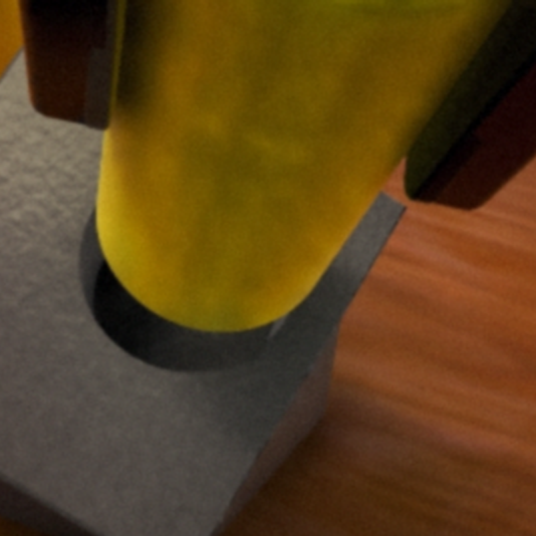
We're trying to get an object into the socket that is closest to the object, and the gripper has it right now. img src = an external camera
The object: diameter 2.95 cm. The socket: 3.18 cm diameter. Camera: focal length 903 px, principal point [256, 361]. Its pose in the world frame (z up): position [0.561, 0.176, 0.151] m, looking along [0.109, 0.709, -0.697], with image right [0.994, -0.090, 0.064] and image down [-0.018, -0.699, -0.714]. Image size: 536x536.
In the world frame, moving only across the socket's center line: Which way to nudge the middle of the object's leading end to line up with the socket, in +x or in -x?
-x

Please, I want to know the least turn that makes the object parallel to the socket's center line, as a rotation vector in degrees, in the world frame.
[11, -5, -4]

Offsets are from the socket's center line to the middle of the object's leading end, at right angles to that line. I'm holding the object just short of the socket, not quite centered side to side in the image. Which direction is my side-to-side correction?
Leftward.

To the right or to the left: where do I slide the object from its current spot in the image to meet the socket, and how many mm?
To the left, 2.5 mm

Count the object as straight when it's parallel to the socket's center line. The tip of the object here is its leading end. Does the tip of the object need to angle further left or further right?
Further right

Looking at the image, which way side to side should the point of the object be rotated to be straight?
Right

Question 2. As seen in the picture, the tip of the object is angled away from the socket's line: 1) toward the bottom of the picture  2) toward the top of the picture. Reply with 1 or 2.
1

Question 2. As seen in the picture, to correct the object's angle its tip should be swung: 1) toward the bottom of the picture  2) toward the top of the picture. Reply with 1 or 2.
2

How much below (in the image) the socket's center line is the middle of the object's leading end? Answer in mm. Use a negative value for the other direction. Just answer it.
-0.9

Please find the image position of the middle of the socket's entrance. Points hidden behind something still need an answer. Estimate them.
[190, 262]

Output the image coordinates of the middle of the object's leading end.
[215, 222]

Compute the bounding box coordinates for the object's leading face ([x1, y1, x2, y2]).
[96, 119, 328, 332]

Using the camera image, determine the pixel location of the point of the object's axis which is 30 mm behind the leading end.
[270, 79]

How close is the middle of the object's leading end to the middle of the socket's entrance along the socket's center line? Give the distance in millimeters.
Hard to tell when looking along the axis: roughly 11 to 25 mm. A look from the side would settle it.

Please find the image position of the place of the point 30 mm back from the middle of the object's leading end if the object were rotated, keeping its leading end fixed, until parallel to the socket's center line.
[235, 132]

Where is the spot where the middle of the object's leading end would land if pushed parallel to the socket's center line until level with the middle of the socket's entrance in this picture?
[207, 256]
